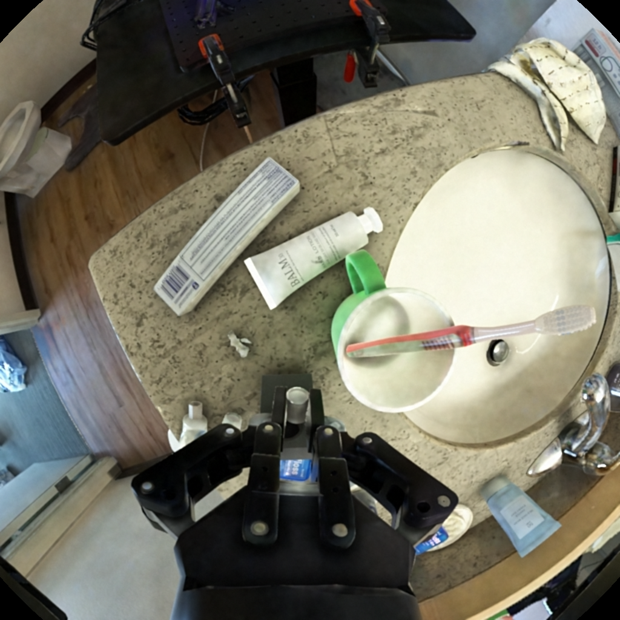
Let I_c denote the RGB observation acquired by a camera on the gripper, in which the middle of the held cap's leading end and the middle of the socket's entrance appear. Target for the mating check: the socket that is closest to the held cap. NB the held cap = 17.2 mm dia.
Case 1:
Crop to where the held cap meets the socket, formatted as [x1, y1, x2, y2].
[250, 360, 350, 460]
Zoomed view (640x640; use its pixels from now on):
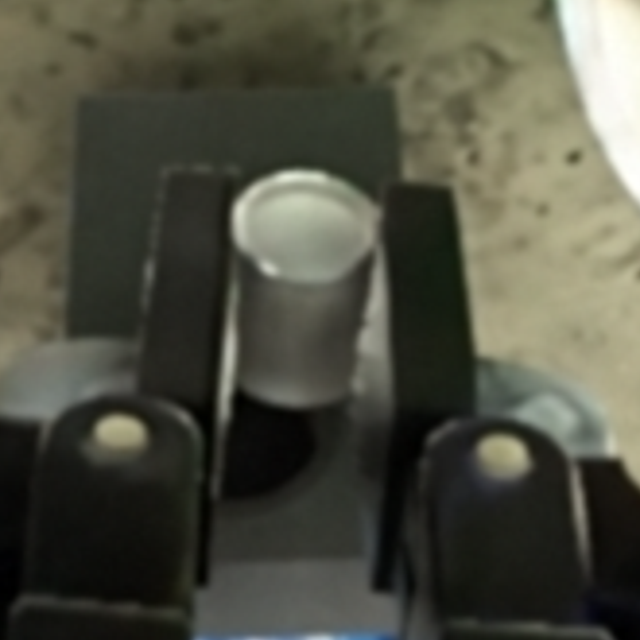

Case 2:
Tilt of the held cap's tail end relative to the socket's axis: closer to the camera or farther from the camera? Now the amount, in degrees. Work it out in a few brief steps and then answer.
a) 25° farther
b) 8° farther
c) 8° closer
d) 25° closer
If it were straight, the held cap would be seen about 31° from end-on
It's seen about 39° from end-on
Its tail end leans 39 - 31 = 8° farther from the camera, so its leading end points closer to the camera
Final answer: b
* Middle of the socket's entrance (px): (228, 419)
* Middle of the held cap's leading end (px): (296, 343)
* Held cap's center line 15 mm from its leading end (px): (306, 244)
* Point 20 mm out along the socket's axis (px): (221, 326)
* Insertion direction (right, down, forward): [-0.03, 0.79, 0.62]
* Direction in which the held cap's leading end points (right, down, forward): [-0.09, 0.87, 0.49]
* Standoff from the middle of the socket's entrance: 18.6 mm
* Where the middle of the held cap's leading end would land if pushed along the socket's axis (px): (297, 428)
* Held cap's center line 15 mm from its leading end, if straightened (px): (295, 262)
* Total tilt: 9°
